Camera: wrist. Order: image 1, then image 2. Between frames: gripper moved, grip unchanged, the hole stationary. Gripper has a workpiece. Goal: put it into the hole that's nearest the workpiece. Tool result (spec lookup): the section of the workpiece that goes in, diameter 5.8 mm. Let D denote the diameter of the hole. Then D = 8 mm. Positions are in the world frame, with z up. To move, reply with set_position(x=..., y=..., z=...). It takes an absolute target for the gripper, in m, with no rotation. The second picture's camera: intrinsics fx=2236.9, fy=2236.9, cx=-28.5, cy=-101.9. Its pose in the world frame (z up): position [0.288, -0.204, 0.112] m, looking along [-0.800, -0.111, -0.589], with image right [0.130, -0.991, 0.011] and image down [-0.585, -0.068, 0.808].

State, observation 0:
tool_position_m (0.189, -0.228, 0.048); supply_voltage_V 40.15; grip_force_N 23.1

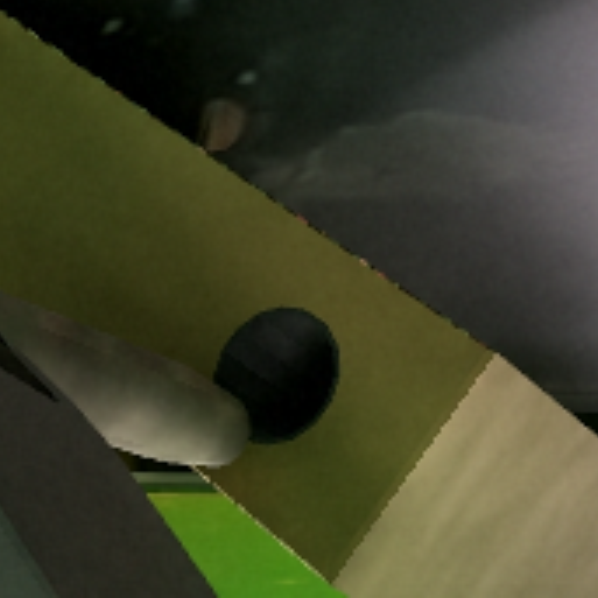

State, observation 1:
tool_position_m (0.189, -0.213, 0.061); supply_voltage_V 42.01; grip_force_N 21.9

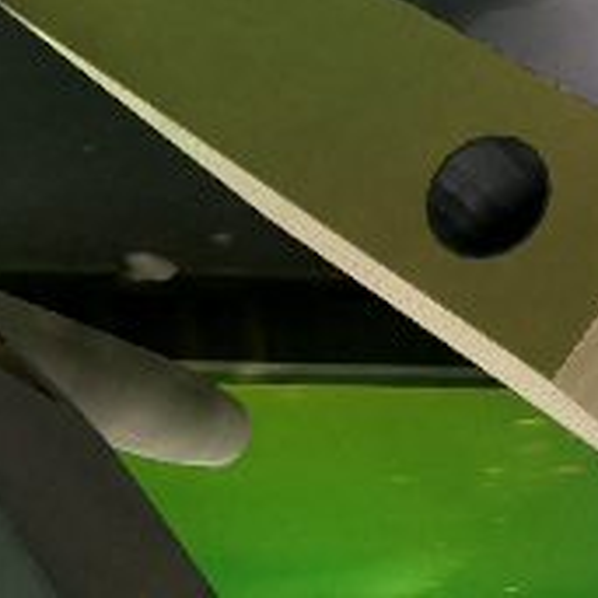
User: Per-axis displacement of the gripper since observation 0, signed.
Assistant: (0.000, 0.015, 0.013)
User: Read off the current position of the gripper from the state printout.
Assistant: (0.189, -0.213, 0.061)
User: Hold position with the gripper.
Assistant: set_position(x=0.189, y=-0.213, z=0.061)
